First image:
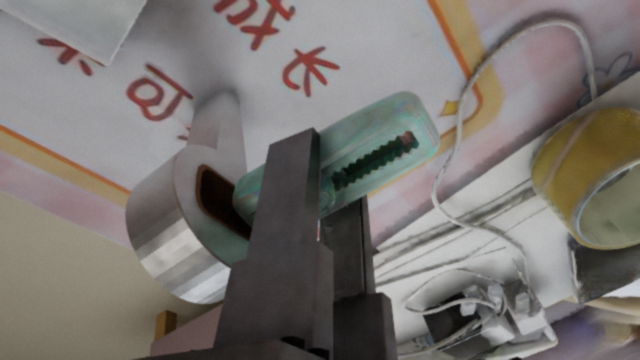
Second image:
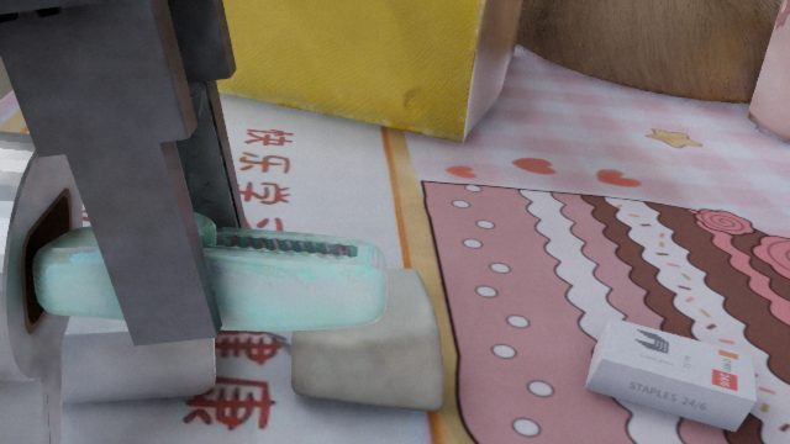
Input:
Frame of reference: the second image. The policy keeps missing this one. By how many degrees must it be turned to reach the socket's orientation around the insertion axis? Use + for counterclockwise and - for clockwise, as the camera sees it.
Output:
8°

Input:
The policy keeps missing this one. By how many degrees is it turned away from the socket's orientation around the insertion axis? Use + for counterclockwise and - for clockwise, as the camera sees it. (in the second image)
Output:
-8°

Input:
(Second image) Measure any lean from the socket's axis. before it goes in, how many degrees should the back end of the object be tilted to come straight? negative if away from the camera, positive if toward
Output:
-4°

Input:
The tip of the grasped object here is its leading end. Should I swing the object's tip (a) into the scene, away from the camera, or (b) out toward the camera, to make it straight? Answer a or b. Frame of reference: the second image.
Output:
b

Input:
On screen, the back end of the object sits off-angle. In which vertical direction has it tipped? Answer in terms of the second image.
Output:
Up

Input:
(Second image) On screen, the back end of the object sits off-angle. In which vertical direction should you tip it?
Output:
Down

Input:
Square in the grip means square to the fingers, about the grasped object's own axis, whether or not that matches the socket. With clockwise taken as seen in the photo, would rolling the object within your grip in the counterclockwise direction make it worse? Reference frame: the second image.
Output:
No

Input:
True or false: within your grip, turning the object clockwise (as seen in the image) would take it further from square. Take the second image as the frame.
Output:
True

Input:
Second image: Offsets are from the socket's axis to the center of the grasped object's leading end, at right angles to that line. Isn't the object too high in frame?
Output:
No

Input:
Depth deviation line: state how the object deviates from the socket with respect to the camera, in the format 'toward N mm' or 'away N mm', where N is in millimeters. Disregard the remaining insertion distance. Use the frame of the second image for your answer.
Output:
toward 5.7 mm

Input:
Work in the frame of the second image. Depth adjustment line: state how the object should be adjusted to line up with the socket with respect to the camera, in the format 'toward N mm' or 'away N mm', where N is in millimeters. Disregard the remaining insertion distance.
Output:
away 5.7 mm
